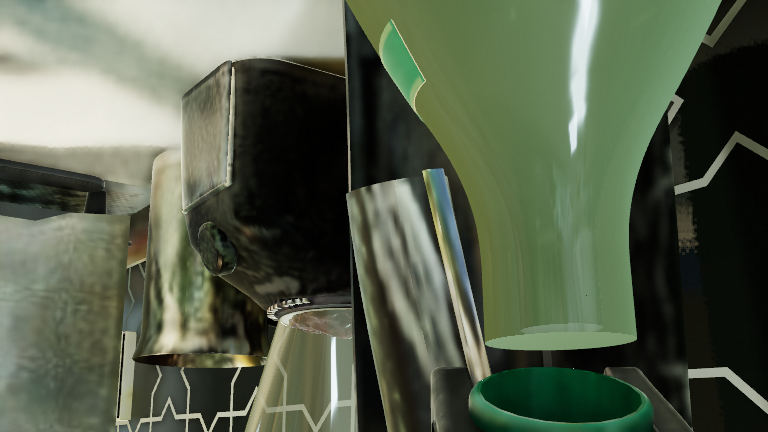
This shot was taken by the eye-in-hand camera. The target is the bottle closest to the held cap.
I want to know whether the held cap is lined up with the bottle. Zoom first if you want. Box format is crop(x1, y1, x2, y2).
crop(430, 122, 740, 432)
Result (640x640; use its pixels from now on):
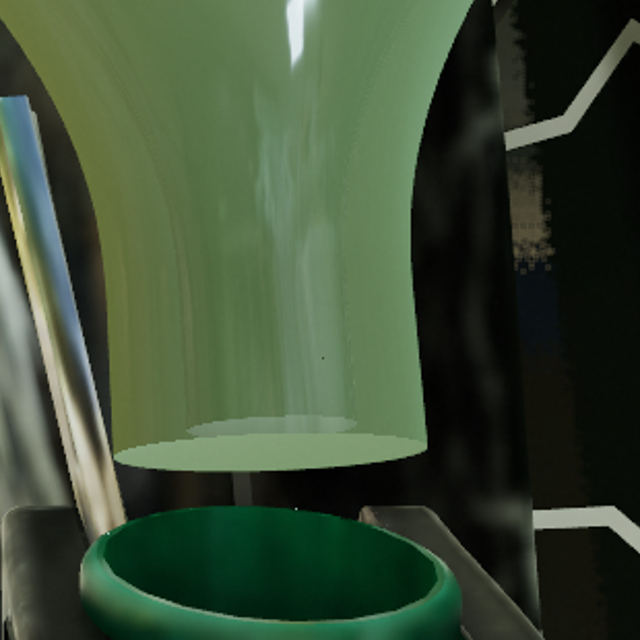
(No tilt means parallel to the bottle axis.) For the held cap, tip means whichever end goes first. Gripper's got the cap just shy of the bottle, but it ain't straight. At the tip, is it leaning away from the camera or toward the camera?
Toward
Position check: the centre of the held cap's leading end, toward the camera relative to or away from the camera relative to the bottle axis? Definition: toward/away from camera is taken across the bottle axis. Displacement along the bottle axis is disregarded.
Away
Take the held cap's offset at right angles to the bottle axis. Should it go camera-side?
Yes.
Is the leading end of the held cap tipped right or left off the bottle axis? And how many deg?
Right, 5°
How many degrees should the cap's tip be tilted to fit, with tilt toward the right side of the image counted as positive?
-5°
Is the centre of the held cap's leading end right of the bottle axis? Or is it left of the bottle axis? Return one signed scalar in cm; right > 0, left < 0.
-0.06
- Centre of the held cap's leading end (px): [267, 559]
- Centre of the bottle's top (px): [267, 453]
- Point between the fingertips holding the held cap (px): [209, 598]
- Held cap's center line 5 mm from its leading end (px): [266, 616]
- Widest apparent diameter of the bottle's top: 314 px
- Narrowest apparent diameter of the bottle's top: 37 px
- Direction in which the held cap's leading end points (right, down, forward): [0.00, -0.99, -0.13]
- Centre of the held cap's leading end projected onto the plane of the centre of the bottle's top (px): [261, 461]
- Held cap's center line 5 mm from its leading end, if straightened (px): [271, 620]
